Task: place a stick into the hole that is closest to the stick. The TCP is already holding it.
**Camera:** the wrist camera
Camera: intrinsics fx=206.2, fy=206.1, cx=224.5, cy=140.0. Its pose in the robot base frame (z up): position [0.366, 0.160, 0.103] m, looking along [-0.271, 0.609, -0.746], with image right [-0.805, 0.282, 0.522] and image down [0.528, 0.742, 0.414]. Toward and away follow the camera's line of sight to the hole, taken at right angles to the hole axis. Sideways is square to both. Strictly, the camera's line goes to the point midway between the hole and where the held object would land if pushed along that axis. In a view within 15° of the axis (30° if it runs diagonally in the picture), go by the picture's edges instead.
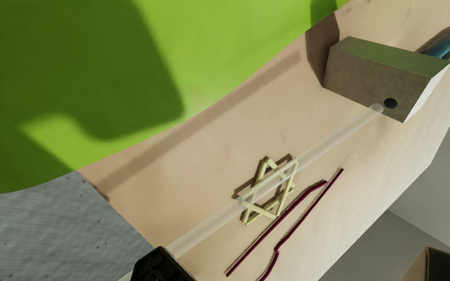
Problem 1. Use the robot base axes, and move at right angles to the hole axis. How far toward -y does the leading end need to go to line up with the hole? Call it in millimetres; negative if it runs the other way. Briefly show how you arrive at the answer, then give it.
Move toward the bottom of the picture ≈ 2.8 mm, along [0.00, 0.51, 0.86]
Move away from the viewer ≈ 0.5 mm, along [0.00, 0.86, -0.51]
y: 2.8 × 0.51 + 0.5 × 0.86 = 1.9 mm
Answer: -1.9

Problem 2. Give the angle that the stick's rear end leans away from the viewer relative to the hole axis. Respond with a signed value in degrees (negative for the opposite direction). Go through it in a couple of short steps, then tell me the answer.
If it were straight, the stick would be seen about 41° from end-on
It's seen about 43° from end-on
Its rear end leans 43 - 41 = 2° away from the viewer, so its leading end points toward the viewer
Answer: 2

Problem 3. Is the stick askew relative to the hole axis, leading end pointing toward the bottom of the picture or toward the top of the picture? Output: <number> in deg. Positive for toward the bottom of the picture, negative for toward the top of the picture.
3

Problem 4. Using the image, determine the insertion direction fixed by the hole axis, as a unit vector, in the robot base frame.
[-1.00, 0.00, 0.00]

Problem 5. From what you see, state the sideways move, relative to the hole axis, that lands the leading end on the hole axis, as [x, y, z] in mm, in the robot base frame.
[0.0, 1.8, 2.1]

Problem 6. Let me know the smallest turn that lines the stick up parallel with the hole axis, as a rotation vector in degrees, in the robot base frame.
[0, -4, -1]

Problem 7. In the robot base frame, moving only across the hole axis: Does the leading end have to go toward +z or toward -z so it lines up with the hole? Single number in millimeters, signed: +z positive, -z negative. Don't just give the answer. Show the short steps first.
Move toward the bottom of the picture ≈ 2.8 mm, along [0.00, 0.51, 0.86]
Move away from the viewer ≈ 0.5 mm, along [0.00, 0.86, -0.51]
z: 2.8 × 0.86 + 0.5 × -0.51 = 2.2 mm
Answer: 2.2

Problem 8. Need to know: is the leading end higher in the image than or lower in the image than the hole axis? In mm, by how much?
Higher, 2.8 mm

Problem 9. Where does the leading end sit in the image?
(377, 108)

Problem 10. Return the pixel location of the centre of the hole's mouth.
(390, 103)

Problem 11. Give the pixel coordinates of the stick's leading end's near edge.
(381, 105)

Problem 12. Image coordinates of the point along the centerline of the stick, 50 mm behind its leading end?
(320, 148)

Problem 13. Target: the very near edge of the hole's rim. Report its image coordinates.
(395, 99)

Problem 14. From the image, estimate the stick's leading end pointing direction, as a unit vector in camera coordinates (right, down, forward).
[0.83, -0.51, 0.21]

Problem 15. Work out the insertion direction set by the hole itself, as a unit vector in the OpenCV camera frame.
[0.81, -0.53, 0.27]

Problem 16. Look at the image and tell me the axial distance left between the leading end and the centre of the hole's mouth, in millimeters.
10.9 mm

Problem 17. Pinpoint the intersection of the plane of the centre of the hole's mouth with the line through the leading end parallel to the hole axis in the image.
(387, 100)

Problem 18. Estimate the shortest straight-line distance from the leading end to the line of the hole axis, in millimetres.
2.8 mm
